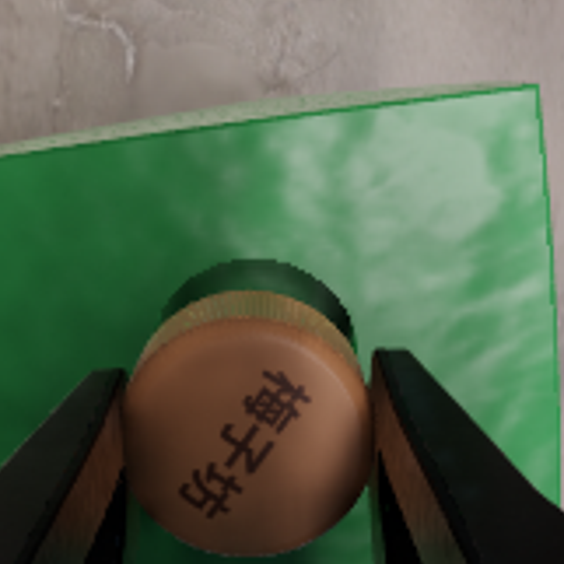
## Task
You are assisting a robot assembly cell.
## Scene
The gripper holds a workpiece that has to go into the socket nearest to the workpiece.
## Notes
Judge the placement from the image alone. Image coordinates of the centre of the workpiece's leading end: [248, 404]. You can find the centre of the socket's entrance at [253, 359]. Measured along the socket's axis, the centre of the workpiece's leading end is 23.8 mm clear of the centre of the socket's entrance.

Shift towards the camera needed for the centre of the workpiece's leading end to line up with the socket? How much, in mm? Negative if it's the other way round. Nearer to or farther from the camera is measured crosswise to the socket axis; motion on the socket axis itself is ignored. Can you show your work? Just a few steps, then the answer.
Leading end at [248, 404], socket at [253, 359]
Gap along the axis ≈ 23.8 mm
Pushed straight in, it lands at [251, 346]
Its miss has a component of 13.7 px towards the camera
Scale that way ≈ 6.08 px/mm
Offset = 13.7 / 6.08 = 2.3 mm
Answer: -2.3

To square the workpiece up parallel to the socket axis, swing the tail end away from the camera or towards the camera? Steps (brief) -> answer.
If it were straight, the workpiece would be seen about 22° from end-on
It's seen about 19° from end-on
Its tail end leans 22 - 19 = 3° towards the camera, so its leading end points away from the camera
Answer: away

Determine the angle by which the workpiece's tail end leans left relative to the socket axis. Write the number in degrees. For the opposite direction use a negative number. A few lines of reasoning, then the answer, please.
Leading end at [248, 404]
10 mm back along its center line: [247, 432]
If it were straight, that would be at [246, 437]
The difference has a component of 0.3 px right
At about 8.6 px/mm, that's 0.3 / 8.6 = 0.0 mm
Its tail end leans asin(0.0 / 10) = 0° that way
Answer: 0
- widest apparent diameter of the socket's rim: 207 px
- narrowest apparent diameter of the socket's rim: 193 px
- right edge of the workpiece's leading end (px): [365, 409]
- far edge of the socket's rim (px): [248, 453]
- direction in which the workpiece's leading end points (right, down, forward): [0.01, -0.09, 1.00]
